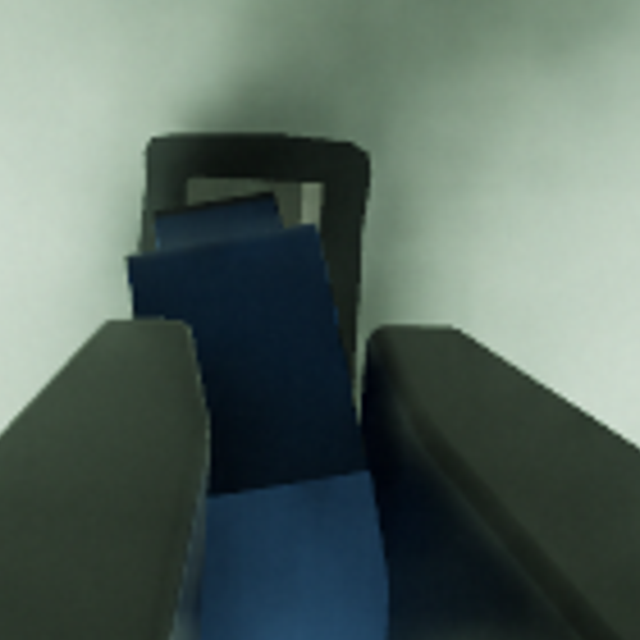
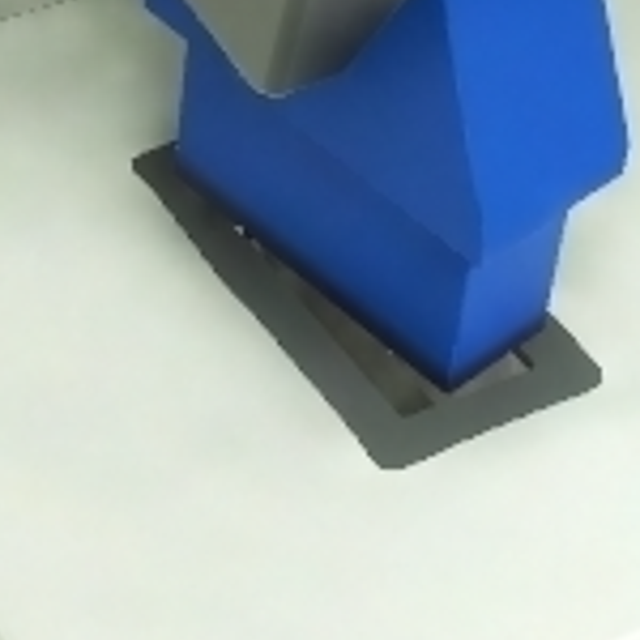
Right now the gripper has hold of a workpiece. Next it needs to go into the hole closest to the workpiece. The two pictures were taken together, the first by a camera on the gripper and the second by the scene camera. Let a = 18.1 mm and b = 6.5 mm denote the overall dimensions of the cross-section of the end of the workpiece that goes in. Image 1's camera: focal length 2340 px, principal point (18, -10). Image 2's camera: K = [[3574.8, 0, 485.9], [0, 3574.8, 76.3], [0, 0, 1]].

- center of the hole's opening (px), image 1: (244, 352)
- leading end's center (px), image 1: (240, 359)
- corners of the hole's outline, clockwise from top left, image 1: (185, 174), (326, 182), (301, 525), (164, 518)
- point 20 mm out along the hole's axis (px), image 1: (283, 487)
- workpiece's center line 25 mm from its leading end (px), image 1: (283, 581)
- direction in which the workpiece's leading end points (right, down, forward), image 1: [0.02, -0.23, 0.97]
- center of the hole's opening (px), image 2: (359, 266)
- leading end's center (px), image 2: (356, 250)
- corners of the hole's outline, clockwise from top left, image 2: (187, 170), (321, 126), (540, 367), (400, 420)
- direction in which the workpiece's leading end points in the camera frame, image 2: [-0.13, 0.73, 0.67]
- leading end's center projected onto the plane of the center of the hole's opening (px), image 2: (354, 269)
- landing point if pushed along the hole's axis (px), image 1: (239, 352)
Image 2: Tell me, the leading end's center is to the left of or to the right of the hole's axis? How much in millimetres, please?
0 mm
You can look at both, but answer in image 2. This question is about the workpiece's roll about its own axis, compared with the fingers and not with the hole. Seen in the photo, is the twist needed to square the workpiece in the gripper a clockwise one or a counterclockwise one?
It's a clockwise twist.
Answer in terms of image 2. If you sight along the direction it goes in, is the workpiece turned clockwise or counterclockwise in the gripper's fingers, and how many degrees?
Counterclockwise, 11 degrees
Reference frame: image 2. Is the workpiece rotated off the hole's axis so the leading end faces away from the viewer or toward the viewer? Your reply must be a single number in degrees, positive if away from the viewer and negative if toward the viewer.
4
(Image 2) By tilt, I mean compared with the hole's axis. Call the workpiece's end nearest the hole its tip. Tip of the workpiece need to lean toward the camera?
Yes
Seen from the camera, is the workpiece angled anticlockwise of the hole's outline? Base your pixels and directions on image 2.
Yes
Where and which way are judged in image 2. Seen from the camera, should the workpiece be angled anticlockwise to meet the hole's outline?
No
